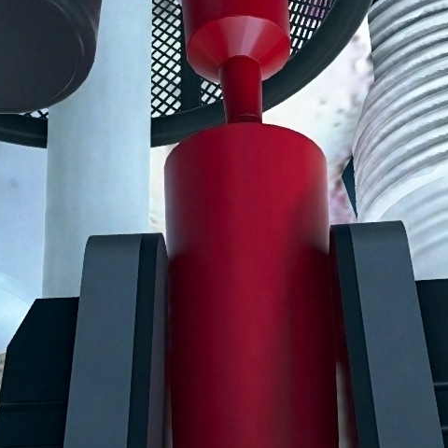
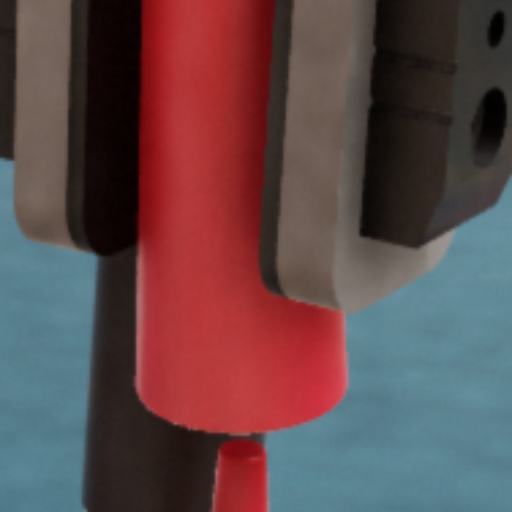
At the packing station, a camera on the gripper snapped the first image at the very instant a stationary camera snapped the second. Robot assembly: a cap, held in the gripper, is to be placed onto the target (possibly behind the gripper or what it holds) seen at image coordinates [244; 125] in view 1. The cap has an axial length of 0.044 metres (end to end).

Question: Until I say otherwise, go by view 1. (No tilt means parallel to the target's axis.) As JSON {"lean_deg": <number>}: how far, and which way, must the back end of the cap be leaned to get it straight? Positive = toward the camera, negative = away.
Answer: {"lean_deg": 3}
